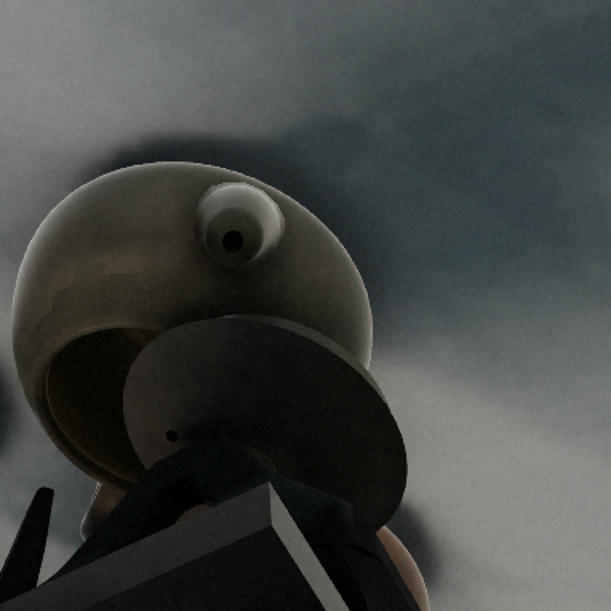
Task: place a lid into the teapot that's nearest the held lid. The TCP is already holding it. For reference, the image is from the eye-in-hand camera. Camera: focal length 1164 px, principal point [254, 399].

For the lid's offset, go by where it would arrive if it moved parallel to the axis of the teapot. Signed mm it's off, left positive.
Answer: -20.9 mm
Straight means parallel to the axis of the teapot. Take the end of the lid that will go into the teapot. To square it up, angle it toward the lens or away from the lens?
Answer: Toward the lens
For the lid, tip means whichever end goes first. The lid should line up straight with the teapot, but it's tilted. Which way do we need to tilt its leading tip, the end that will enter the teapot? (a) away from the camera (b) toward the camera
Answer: b
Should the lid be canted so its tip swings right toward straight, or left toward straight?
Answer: Left
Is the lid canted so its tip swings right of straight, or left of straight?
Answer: Right
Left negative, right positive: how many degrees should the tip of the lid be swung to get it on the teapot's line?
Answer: -8.1°
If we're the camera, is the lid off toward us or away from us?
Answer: toward us
